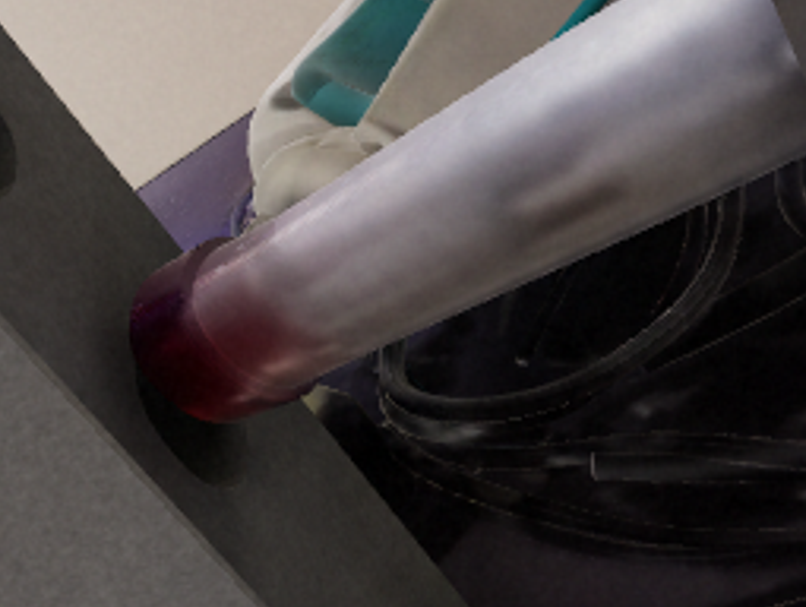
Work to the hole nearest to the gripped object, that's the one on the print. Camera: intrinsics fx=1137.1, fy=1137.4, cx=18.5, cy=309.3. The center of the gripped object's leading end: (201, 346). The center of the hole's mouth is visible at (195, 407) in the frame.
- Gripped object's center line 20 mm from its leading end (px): (394, 246)
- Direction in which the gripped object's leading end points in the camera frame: [-0.57, 0.38, 0.72]
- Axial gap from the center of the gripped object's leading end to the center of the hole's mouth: 4.3 mm
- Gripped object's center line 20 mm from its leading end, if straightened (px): (422, 239)
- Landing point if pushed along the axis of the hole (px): (159, 366)

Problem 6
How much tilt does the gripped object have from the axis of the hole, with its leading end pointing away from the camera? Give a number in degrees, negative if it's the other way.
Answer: 17

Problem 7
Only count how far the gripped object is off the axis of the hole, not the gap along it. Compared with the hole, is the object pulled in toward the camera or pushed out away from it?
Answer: Pulled in

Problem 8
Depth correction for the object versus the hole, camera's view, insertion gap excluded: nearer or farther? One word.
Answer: farther
